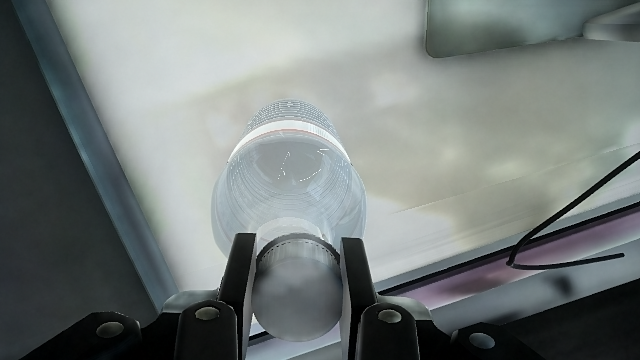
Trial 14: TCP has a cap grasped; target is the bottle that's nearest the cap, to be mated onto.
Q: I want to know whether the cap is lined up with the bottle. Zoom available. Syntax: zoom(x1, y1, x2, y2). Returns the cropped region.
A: zoom(200, 160, 380, 340)
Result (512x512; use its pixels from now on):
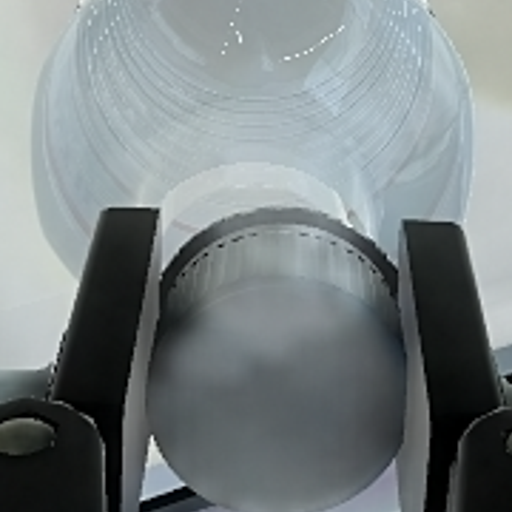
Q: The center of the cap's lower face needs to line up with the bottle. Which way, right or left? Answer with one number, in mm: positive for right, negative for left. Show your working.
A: Leading end at (280, 328), bottle at (252, 281)
Gap along the axis ≈ 6.9 mm
Pushed straight on, it lands at (280, 302)
Its miss has a component of 27.9 px right
Scale that way ≈ 9.33 px/mm
Offset = 27.9 / 9.33 = 3.0 mm
Answer: -3.0
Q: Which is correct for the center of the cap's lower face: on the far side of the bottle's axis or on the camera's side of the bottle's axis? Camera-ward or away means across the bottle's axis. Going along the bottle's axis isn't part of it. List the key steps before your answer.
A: Leading end at (280, 328), bottle at (252, 281)
Gap along the axis ≈ 6.9 mm
Pushed straight on, it lands at (280, 302)
Its miss has a component of 20.5 px away from the camera
Scale that way ≈ 8.7 px/mm
Offset = 20.5 / 8.7 = 2.4 mm
Answer: Far side
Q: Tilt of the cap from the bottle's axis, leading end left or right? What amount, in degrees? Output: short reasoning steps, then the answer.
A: Leading end at (280, 328)
10 mm back along its center line: (279, 372)
If it were straight, that would be at (281, 370)
The difference has a component of 1.7 px left
At about 10.29 px/mm, that's 1.7 / 10.29 = 0.2 mm
Its back end leans asin(0.2 / 10) = 1° that way, so its leading end points right
Answer: 1° right
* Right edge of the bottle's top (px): (356, 280)
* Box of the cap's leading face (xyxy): [148, 204, 412, 446]
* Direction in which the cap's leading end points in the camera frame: [-0.03, -0.27, 0.96]
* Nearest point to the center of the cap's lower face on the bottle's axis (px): (251, 307)
